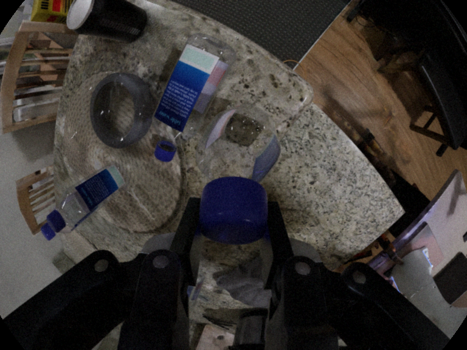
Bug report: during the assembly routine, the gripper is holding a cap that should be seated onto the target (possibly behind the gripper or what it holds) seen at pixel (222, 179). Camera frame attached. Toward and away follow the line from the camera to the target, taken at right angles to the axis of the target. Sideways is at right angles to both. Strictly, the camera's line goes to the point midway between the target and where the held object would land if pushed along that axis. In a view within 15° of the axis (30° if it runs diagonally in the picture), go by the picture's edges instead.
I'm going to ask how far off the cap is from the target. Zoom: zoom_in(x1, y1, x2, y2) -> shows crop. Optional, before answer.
zoom_in(160, 130, 300, 270)
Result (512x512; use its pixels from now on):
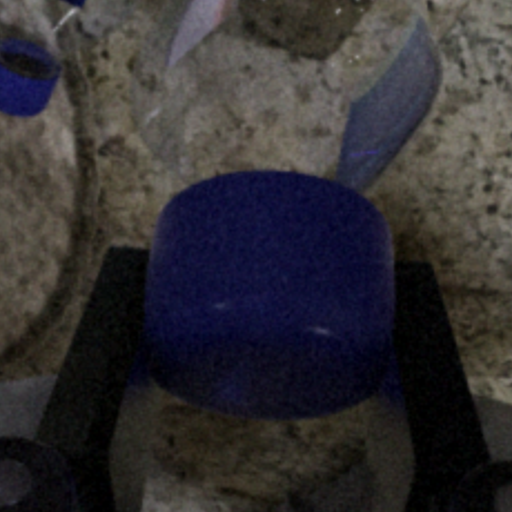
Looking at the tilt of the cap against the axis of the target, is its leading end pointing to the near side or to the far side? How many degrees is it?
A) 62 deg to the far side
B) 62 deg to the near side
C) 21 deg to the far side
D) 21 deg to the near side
D
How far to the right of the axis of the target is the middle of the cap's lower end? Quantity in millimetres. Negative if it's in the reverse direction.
9.2
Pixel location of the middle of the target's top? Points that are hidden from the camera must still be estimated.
(228, 182)
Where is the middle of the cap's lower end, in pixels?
(272, 245)
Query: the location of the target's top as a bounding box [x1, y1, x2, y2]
[150, 104, 311, 253]
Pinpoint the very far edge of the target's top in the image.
(203, 246)
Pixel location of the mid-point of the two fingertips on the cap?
(267, 310)
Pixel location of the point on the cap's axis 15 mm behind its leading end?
(267, 348)
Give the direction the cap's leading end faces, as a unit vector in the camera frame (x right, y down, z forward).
[0.05, -0.75, 0.66]
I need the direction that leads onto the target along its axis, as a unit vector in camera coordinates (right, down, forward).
[0.18, -0.41, 0.90]
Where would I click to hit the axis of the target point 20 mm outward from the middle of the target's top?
(193, 250)
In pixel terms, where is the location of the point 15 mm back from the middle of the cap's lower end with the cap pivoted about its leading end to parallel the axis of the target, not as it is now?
(249, 312)
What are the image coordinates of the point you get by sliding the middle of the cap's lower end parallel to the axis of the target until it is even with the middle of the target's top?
(290, 193)
